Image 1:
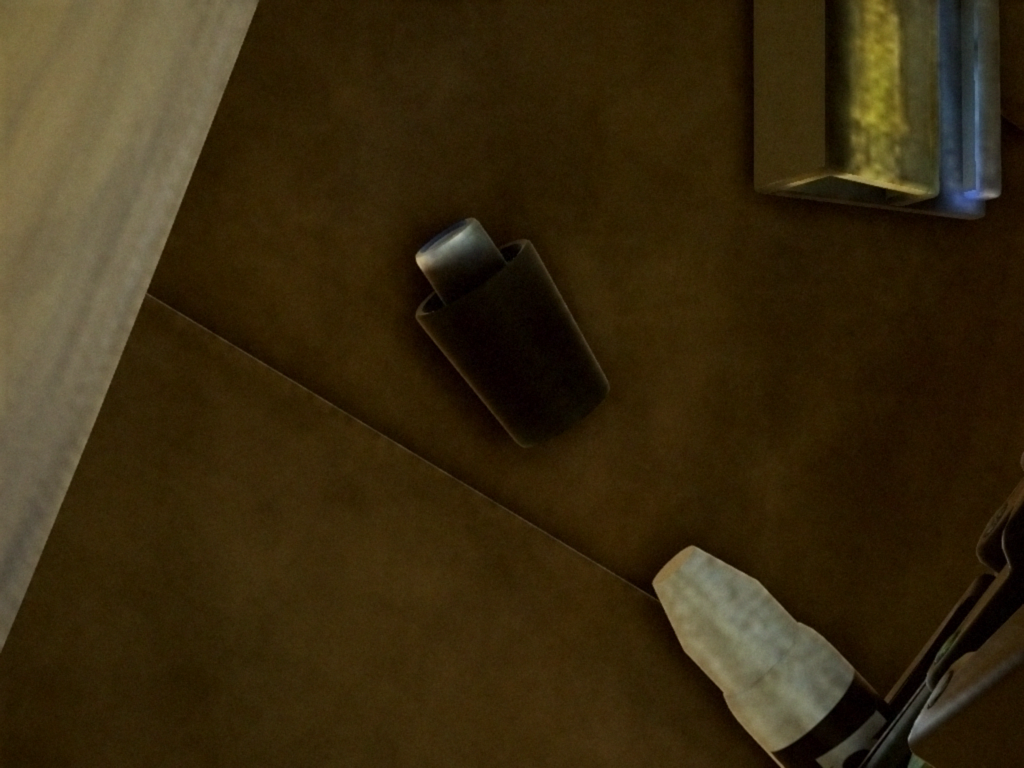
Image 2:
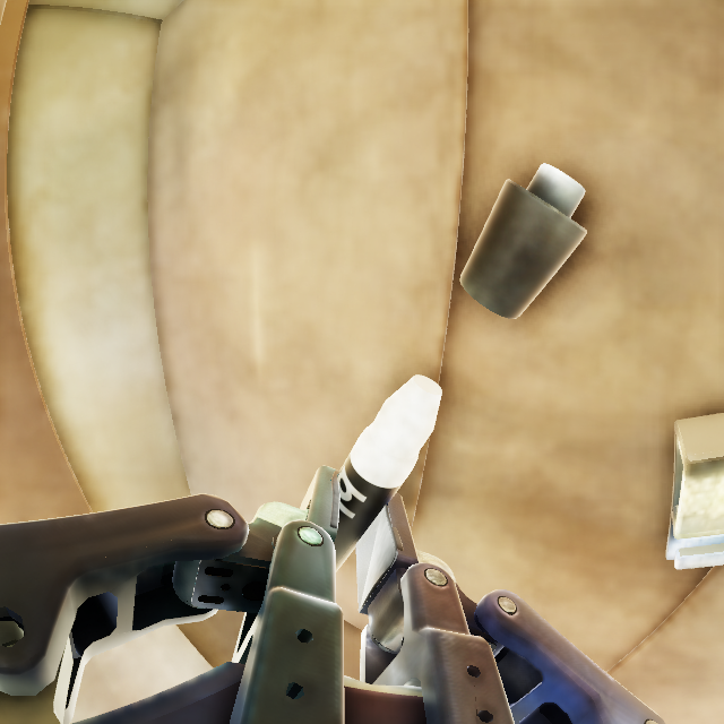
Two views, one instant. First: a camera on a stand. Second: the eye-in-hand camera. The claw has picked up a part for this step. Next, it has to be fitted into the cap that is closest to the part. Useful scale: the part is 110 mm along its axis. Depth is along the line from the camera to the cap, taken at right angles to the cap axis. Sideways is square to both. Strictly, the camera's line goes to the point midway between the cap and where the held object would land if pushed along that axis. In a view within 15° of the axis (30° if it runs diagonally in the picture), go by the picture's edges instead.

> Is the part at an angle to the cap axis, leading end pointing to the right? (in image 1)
no
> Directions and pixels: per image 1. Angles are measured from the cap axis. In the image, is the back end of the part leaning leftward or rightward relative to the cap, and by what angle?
Rightward, 9.3°
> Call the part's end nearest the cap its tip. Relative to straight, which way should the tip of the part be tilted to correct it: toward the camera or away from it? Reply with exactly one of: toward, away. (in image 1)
toward
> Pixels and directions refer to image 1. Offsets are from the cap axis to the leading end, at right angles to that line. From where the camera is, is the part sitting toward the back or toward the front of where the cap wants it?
front
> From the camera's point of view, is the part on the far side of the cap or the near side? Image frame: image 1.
The near side
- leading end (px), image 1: (673, 565)
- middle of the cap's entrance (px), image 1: (563, 414)
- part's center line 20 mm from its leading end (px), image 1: (768, 665)
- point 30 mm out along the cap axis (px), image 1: (678, 584)
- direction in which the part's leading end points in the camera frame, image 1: [-0.68, -0.72, -0.12]
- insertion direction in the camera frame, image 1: [-0.55, -0.81, -0.22]
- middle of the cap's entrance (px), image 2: (490, 296)
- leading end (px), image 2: (427, 384)
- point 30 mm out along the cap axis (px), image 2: (424, 391)
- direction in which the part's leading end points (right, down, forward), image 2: [0.40, -0.81, -0.42]
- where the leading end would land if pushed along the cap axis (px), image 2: (487, 297)
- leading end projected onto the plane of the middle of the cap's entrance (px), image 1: (570, 413)
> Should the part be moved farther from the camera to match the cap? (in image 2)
Yes
